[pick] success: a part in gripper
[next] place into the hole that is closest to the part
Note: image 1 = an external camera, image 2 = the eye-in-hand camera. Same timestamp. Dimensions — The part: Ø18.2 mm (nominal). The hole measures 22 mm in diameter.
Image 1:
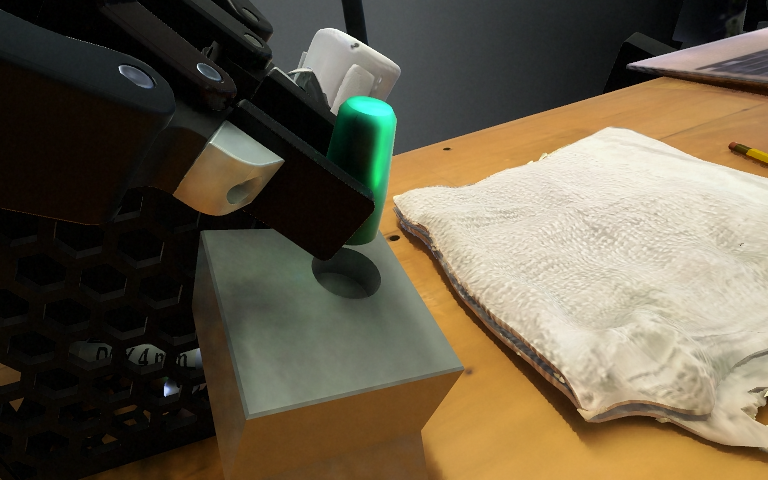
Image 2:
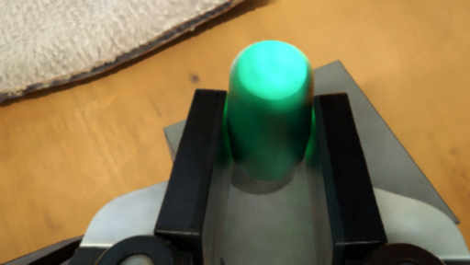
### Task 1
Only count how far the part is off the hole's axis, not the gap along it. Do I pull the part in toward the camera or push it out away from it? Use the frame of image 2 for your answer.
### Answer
Push it out away from the camera, 5 mm.
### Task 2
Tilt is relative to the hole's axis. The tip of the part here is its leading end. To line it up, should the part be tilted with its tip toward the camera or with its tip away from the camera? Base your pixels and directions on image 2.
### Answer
Tilt it 6° with its tip toward the camera.
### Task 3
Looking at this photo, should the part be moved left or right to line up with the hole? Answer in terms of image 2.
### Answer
It should be moved left.
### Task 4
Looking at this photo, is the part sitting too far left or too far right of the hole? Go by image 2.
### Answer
It's sitting too far right.
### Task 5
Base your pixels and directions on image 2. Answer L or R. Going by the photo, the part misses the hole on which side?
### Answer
R
